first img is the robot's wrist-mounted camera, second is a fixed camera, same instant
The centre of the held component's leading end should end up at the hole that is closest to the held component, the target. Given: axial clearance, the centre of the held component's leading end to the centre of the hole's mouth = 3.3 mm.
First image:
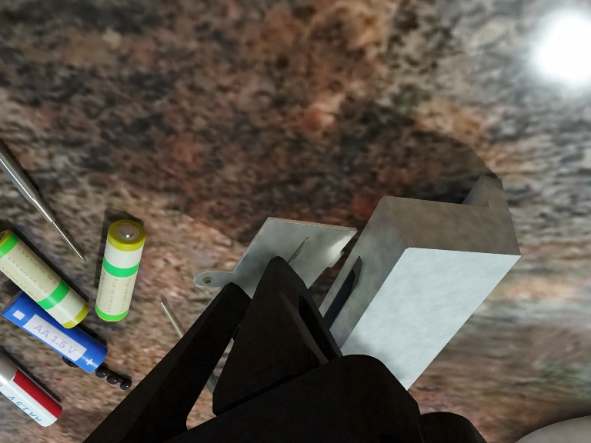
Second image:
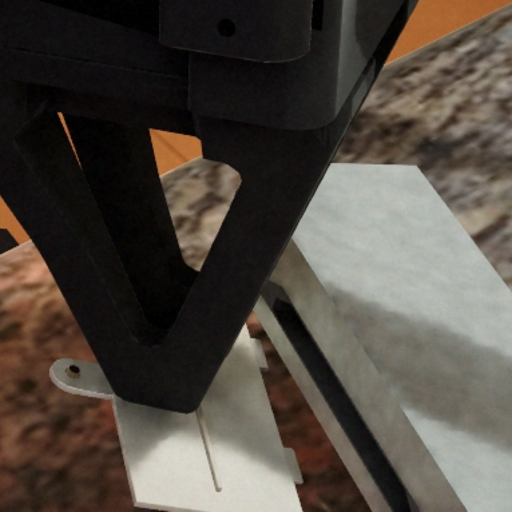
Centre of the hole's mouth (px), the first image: [321, 332]
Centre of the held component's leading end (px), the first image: [316, 284]
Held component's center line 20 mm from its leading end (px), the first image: [264, 281]
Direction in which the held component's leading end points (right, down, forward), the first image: [0.84, 0.11, 0.54]
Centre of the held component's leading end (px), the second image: [280, 409]
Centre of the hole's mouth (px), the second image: [340, 403]
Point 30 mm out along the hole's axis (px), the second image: [183, 409]
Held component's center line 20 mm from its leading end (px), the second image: [178, 392]
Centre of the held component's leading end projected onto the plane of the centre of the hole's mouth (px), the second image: [296, 408]
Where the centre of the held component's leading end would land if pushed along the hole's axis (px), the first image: [324, 284]

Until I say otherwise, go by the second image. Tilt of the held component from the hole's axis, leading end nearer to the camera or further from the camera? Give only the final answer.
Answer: Nearer

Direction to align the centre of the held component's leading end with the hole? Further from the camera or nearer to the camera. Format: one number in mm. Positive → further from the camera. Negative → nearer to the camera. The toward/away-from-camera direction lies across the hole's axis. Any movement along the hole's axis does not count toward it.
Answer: -16

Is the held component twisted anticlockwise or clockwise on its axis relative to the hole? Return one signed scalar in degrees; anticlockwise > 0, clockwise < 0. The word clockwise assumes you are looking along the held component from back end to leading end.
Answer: -4.3

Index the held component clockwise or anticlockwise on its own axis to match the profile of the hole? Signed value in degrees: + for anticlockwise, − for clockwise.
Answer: 4.3

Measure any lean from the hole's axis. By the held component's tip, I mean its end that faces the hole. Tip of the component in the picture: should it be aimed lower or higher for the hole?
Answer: higher

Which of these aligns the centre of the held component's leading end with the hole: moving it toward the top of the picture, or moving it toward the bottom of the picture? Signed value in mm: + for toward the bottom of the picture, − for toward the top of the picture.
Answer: -1
